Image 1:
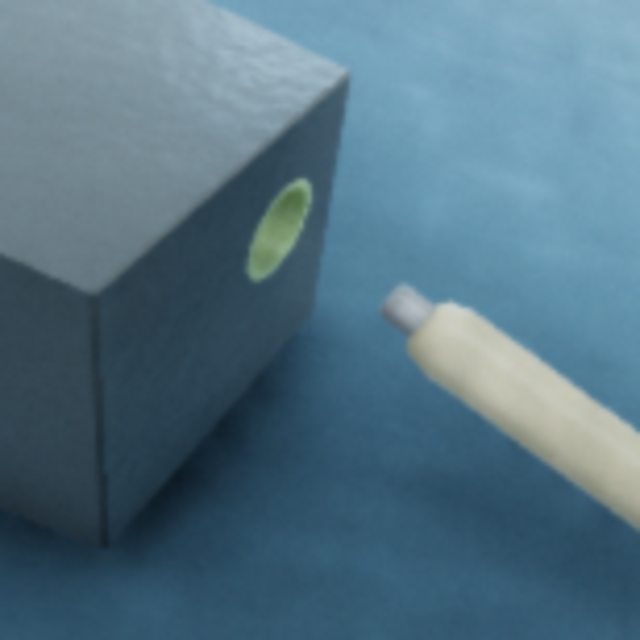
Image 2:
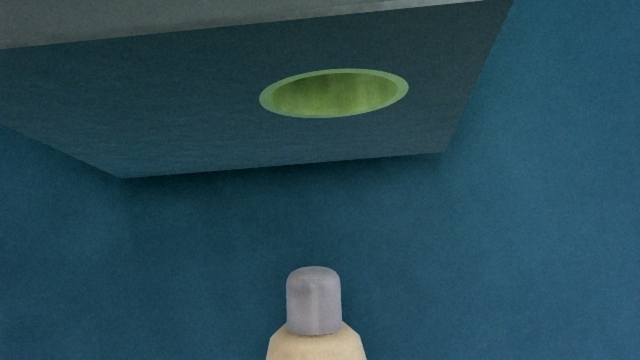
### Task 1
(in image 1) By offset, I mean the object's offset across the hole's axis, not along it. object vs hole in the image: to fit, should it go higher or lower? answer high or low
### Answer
high

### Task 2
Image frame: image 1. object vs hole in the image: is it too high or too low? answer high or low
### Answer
low

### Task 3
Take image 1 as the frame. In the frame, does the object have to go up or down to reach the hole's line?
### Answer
It has to go up in the frame.

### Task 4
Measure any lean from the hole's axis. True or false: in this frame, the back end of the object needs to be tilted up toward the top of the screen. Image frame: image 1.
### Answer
True

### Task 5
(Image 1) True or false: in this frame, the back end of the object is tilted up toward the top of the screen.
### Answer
False

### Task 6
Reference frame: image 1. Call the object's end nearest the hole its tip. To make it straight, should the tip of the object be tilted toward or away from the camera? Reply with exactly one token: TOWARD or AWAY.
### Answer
AWAY

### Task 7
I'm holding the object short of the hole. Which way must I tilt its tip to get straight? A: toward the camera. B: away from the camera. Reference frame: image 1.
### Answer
B

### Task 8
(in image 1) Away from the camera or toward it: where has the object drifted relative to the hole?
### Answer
Toward it

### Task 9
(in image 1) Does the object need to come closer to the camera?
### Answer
No.

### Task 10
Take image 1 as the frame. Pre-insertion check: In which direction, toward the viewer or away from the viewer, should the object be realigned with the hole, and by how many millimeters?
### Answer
Away from the viewer, 2.9 mm
